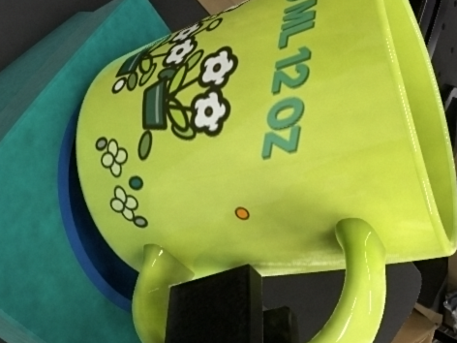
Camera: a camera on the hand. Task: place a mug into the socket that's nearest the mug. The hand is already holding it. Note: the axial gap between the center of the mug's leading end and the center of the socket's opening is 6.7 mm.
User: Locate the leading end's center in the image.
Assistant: (162, 165)
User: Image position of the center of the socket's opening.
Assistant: (161, 193)
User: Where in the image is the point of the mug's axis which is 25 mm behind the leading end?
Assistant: (218, 151)
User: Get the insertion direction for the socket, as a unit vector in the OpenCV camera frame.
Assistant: [-0.78, 0.22, 0.58]
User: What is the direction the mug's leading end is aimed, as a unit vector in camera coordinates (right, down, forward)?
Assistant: [-0.80, 0.23, 0.55]
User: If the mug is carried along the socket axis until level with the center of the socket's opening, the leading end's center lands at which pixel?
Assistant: (149, 168)
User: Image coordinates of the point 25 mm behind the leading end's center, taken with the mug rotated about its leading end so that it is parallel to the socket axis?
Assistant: (217, 152)
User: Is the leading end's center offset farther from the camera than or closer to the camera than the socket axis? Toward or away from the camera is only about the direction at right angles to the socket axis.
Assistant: closer
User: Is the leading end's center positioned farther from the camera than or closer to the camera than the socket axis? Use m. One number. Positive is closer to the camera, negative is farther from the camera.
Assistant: 0.0034
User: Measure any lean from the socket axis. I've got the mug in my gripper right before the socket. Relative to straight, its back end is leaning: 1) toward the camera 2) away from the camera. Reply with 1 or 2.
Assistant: 2
